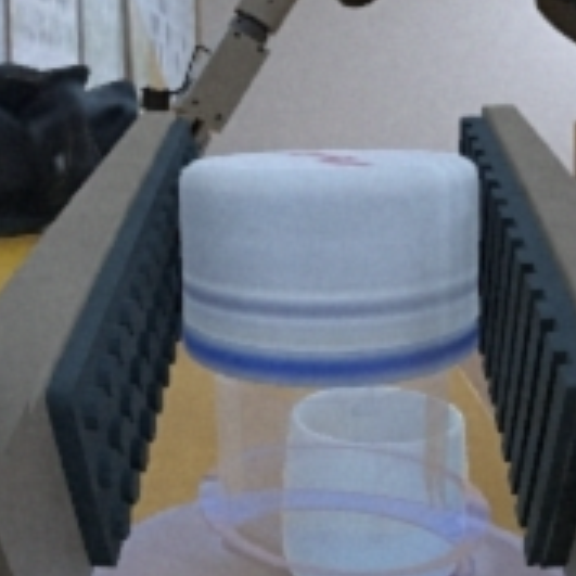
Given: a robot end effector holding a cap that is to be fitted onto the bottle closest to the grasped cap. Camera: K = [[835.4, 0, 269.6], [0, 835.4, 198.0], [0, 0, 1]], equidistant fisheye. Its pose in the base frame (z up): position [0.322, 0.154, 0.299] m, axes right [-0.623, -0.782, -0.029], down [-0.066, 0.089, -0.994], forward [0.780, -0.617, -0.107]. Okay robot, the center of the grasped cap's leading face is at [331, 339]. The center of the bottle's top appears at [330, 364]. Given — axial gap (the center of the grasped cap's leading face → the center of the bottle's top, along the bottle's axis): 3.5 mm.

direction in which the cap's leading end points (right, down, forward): [0.03, 0.99, 0.12]
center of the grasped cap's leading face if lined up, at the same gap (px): [330, 336]
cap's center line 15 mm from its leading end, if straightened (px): [329, 210]
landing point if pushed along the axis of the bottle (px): [331, 368]
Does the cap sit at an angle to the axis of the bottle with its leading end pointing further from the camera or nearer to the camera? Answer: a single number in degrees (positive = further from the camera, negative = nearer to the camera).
0.5
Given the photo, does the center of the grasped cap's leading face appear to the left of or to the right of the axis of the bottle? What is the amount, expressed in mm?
0 mm
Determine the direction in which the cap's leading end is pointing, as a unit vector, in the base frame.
[0.01, 0.00, -1.00]
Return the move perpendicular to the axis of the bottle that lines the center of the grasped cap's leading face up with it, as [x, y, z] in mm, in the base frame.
[1.3, -1.0, 0.0]
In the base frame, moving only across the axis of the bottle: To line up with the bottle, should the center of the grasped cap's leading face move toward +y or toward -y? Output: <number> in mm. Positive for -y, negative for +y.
1
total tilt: 0.5°
